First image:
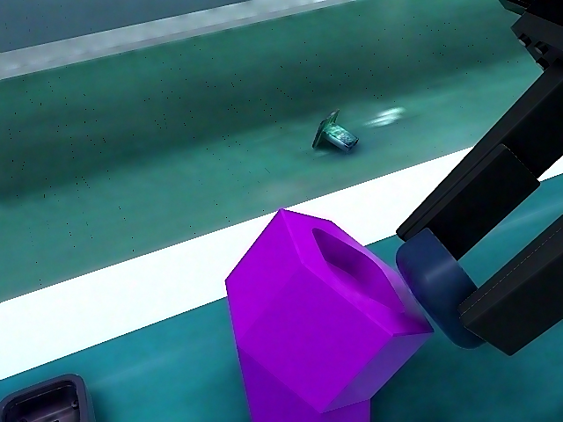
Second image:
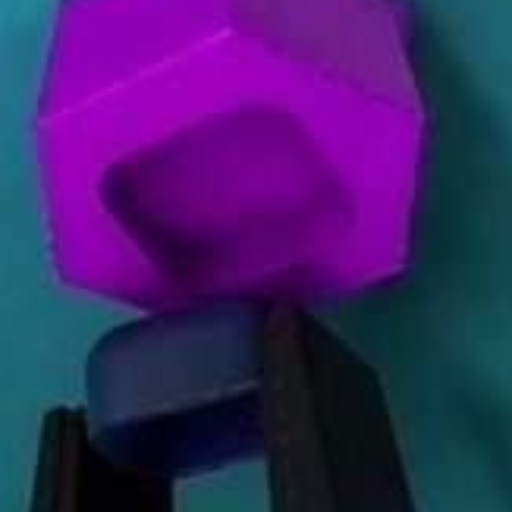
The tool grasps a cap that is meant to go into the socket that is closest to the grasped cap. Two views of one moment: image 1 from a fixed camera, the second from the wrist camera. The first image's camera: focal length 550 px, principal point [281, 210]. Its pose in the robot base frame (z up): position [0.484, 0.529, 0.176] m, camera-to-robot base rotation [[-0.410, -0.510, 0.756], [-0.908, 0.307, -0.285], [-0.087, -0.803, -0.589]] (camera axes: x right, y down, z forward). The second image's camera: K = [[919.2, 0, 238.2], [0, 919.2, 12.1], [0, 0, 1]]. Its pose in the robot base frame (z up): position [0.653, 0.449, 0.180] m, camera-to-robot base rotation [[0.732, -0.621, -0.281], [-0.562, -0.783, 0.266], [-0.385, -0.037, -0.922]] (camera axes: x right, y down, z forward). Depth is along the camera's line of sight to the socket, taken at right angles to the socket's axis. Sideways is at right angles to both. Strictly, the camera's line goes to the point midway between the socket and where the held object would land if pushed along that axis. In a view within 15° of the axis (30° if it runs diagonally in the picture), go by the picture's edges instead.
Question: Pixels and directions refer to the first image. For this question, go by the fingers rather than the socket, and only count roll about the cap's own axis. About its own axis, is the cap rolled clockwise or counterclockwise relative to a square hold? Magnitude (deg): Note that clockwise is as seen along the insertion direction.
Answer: 19.3° clockwise

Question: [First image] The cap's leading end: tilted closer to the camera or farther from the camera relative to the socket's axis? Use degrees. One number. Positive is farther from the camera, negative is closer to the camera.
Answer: -10.7

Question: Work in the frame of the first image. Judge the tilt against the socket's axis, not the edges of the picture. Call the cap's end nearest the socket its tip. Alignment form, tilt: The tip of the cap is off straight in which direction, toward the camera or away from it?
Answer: The tip is off straight by 10.7° toward the camera.

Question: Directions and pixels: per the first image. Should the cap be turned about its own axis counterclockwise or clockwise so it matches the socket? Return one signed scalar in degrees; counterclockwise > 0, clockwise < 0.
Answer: 14.2

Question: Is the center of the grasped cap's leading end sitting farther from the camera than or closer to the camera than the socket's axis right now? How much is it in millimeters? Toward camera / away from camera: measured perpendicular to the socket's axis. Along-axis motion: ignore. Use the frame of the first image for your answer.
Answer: 1.0 mm closer

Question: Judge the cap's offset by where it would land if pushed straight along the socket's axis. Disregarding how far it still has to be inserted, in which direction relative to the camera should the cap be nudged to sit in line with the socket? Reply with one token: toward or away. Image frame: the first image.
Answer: away

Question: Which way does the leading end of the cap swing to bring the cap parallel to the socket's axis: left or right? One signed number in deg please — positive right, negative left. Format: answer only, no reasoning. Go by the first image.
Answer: 12.1

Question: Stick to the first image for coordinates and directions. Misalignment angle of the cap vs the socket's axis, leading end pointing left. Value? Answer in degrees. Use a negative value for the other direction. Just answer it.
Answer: 12.1
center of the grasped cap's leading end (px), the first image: [423, 304]
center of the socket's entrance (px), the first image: [357, 268]
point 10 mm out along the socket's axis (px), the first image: [377, 245]
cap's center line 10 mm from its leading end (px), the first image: [450, 285]
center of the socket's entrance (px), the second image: [230, 205]
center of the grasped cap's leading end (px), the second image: [198, 333]
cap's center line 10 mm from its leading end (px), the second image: [208, 398]
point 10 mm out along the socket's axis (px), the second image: [233, 258]
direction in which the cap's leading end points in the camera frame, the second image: [-0.18, -0.73, 0.66]
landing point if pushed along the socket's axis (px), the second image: [198, 302]
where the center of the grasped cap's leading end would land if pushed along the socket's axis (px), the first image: [411, 317]
